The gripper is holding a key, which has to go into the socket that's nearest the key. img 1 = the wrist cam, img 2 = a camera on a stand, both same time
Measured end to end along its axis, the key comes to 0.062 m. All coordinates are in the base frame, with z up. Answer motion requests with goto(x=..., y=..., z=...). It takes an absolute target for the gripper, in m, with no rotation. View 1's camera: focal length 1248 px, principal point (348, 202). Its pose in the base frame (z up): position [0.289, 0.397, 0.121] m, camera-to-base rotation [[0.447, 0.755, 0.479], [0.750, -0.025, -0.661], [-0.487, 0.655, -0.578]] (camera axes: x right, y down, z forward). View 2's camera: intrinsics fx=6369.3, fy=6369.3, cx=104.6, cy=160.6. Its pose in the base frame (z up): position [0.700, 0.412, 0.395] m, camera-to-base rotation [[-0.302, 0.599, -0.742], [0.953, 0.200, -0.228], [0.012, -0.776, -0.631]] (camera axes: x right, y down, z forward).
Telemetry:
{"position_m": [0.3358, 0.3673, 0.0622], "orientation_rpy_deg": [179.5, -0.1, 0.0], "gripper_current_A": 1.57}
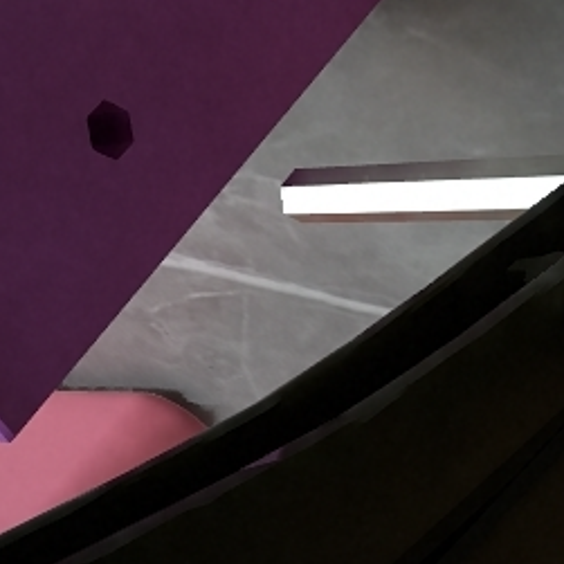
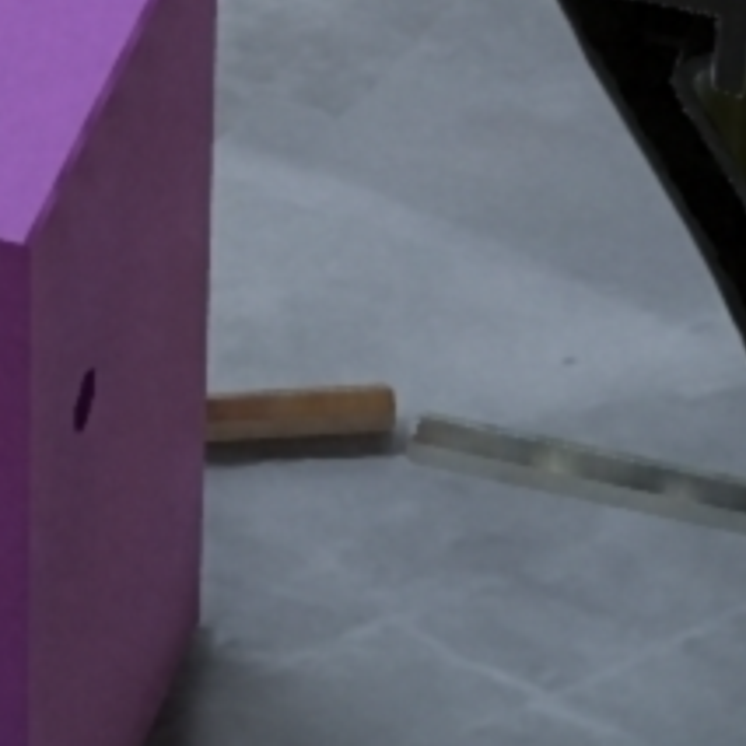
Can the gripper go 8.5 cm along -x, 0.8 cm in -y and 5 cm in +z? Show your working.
Now at [0.3358, 0.3673, 0.0622]
Move by [-0.0850, -0.0080, 0.0500]
x: 0.3358 - 0.0850 = 0.2508
y: 0.3673 - 0.0080 = 0.3593
z: 0.0622 + 0.0500 = 0.1122
Answer: goto(x=0.2508, y=0.3593, z=0.1122)
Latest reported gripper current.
1.57 A
